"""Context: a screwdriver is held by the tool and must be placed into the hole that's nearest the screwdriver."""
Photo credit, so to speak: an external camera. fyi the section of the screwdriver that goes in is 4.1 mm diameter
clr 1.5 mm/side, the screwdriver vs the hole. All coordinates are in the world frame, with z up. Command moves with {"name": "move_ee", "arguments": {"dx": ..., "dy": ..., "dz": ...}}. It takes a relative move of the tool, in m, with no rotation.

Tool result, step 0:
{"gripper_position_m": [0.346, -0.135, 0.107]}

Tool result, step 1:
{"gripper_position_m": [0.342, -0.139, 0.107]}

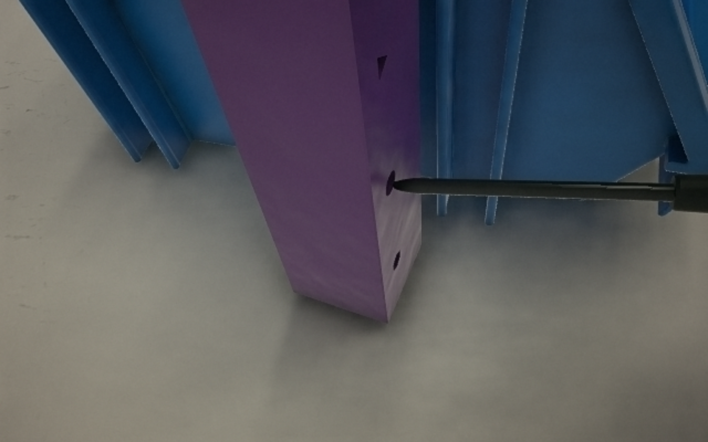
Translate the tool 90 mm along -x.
{"name": "move_ee", "arguments": {"dx": -0.090, "dy": 0.000, "dz": 0.000}}

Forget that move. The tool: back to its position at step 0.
{"name": "move_ee", "arguments": {"dx": 0.004, "dy": 0.004, "dz": 0.000}}
